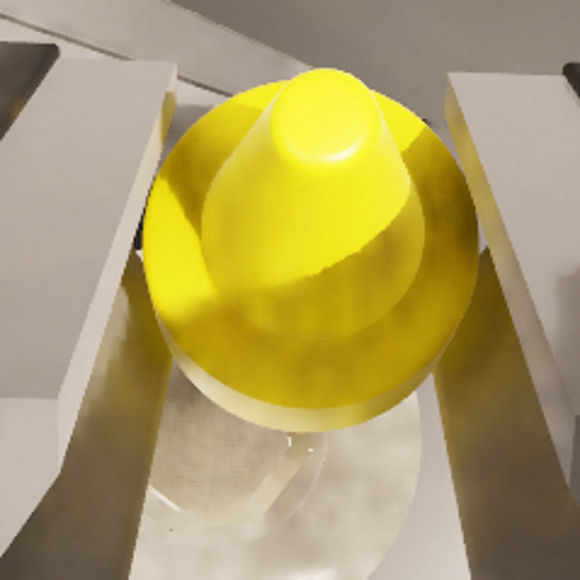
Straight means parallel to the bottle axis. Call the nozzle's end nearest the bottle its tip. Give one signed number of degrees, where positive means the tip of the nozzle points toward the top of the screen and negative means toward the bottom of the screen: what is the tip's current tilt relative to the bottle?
-7
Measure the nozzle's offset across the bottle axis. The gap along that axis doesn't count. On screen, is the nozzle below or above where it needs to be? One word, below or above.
above
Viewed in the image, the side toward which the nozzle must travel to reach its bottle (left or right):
Left
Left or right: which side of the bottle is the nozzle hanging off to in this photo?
right
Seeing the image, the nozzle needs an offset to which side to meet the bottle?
The left
